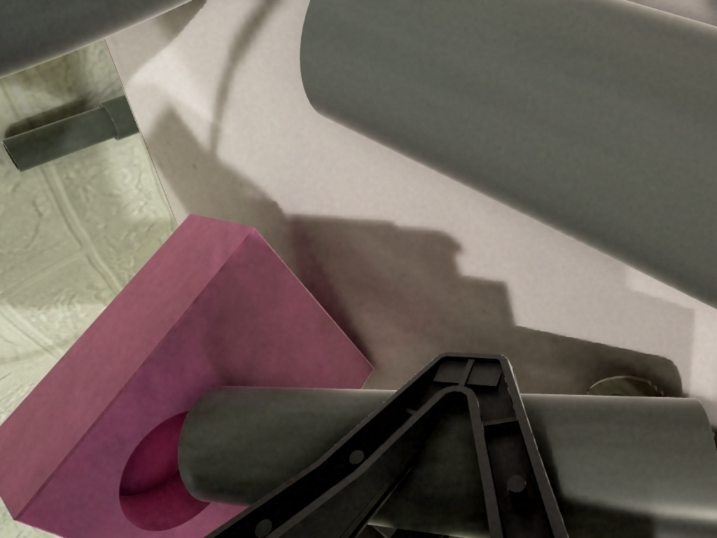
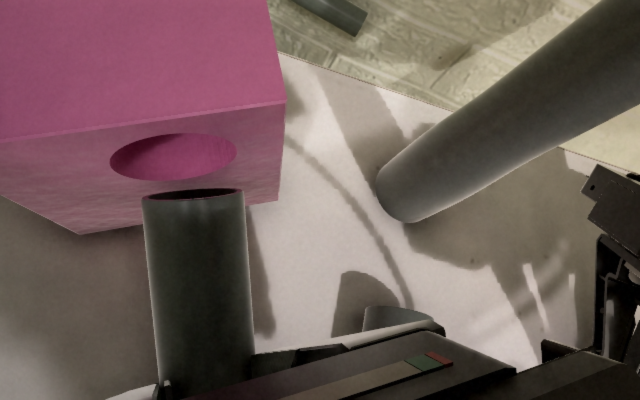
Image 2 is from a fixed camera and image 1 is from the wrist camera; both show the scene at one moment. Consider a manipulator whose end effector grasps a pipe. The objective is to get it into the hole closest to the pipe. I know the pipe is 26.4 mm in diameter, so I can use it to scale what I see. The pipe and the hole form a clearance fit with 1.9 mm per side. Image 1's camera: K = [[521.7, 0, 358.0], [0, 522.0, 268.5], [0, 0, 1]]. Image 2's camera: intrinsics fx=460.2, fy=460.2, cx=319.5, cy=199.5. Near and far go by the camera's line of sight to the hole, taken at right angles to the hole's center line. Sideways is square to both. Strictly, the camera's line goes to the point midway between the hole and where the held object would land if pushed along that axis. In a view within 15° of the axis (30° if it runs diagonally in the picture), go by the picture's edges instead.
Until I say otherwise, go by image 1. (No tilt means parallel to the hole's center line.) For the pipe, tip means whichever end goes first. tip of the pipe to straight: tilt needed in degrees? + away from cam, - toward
+4°
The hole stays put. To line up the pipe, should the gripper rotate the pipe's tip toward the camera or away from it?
Rotate the tip 4° away from the camera.
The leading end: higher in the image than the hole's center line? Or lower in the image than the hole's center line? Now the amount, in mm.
Higher, 10 mm
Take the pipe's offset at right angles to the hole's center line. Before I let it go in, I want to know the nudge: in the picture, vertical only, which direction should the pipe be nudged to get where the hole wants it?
Down
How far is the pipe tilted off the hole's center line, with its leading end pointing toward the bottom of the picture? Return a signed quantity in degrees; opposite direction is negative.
23
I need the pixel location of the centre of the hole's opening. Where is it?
[181, 469]
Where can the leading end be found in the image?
[216, 441]
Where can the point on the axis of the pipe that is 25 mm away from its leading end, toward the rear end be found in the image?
[307, 449]
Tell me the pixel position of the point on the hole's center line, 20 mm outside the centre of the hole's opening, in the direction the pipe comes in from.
[227, 509]
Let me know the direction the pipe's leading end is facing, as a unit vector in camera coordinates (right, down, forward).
[-0.91, 0.07, 0.40]
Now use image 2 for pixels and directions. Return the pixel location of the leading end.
[193, 193]
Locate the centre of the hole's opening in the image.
[176, 159]
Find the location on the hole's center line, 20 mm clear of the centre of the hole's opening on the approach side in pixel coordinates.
[187, 237]
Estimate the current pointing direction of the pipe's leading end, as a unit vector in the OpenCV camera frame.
[-0.05, -0.99, -0.13]
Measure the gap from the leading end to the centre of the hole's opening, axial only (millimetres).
6 mm
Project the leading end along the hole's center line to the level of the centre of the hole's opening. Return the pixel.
[190, 171]
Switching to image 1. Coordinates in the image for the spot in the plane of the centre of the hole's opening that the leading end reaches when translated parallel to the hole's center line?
[202, 431]
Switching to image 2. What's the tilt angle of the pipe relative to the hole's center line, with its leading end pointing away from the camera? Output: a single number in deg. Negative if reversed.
-23
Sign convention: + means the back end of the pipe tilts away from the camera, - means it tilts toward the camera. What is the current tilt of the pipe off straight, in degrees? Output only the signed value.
+23
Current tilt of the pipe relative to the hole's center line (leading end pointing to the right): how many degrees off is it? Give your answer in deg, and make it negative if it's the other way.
3
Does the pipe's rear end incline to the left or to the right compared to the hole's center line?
Left
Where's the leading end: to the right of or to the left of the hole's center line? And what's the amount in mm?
Right, 3 mm
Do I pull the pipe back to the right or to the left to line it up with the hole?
left
